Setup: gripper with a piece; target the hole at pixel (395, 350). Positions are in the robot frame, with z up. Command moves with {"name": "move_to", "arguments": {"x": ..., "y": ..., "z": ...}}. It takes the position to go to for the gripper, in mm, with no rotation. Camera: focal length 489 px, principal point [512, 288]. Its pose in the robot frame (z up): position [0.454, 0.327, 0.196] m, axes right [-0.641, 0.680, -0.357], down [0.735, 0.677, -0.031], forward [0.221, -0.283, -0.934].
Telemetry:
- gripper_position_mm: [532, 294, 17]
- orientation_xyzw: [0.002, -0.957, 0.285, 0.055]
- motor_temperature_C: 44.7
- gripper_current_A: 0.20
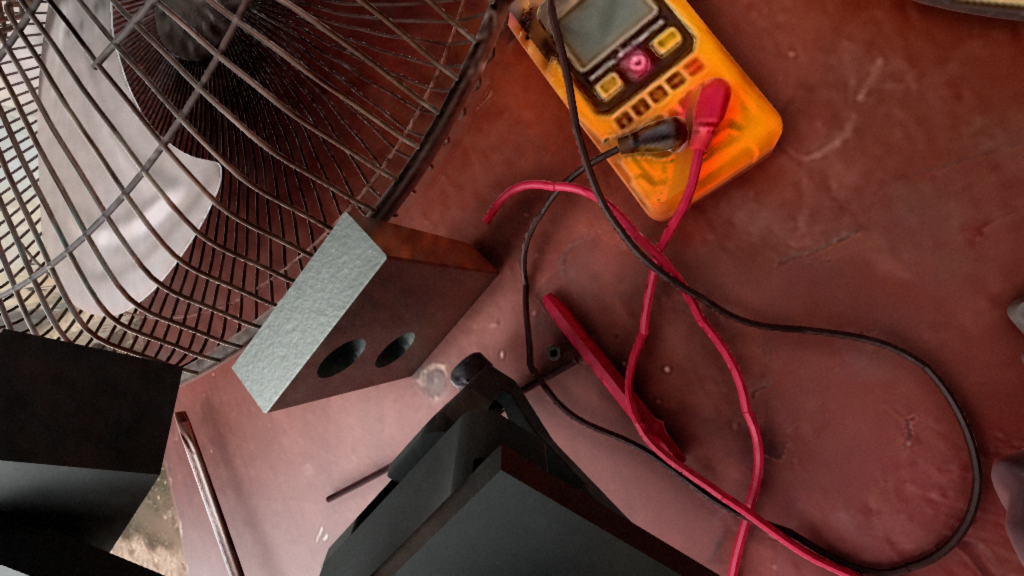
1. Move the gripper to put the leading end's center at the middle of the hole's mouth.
{"name": "move_to", "arguments": {"x": 542, "y": 274, "z": 33}}
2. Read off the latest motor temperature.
44.7 C
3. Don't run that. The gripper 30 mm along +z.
{"name": "move_to", "arguments": {"x": 532, "y": 294, "z": 47}}
